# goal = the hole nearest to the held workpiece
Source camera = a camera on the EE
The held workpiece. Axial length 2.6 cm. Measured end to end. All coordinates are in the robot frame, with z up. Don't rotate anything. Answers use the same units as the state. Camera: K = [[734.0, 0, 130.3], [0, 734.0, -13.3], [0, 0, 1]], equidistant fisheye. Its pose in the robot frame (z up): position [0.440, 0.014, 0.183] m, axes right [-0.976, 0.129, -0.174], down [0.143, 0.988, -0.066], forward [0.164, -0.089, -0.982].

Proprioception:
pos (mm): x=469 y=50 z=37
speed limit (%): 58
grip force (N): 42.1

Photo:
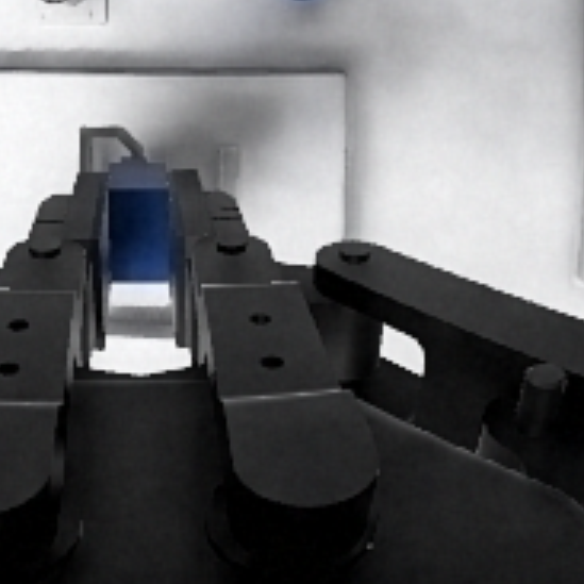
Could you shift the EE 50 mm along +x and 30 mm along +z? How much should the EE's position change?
x=50 y=0 z=30
